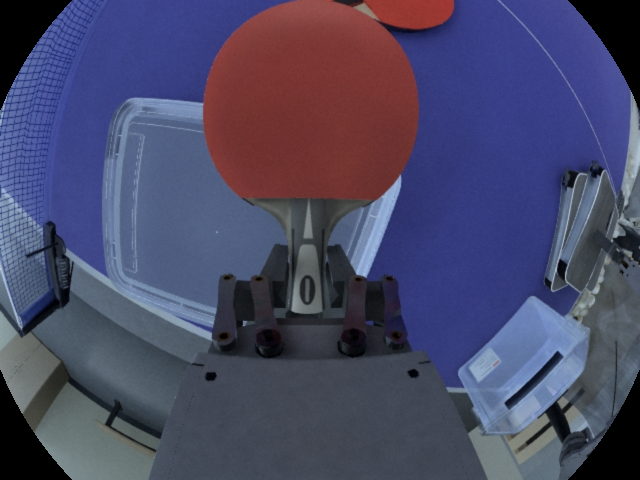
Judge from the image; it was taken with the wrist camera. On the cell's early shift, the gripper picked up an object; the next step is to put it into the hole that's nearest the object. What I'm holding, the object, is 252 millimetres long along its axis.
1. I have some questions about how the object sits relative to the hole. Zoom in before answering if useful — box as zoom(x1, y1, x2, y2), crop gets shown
zoom(190, 140, 410, 360)
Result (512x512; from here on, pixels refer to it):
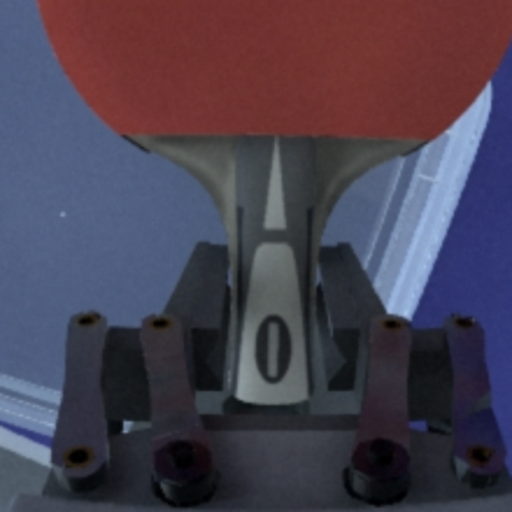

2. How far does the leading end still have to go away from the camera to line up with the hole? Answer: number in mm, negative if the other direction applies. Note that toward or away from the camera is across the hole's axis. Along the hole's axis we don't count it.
+1.6

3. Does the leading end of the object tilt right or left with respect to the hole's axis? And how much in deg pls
0°

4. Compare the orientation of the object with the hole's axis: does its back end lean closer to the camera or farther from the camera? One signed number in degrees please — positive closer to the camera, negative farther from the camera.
+4

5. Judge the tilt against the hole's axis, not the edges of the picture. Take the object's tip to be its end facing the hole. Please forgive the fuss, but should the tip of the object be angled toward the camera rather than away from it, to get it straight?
Yes

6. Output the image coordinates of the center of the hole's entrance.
(266, 407)

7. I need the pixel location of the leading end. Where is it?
(272, 385)

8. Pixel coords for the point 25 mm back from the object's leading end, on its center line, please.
(272, 333)

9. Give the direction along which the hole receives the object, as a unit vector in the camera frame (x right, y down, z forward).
[-0.03, 0.94, 0.34]

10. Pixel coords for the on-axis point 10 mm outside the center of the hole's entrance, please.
(265, 387)

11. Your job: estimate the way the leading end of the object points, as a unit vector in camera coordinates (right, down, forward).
[-0.04, 0.92, 0.40]

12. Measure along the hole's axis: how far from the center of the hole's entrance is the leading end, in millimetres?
11.9 mm

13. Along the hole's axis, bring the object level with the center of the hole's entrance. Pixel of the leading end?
(272, 409)

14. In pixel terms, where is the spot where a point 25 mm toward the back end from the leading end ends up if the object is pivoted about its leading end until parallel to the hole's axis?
(272, 331)

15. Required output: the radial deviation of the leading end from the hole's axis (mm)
3.0
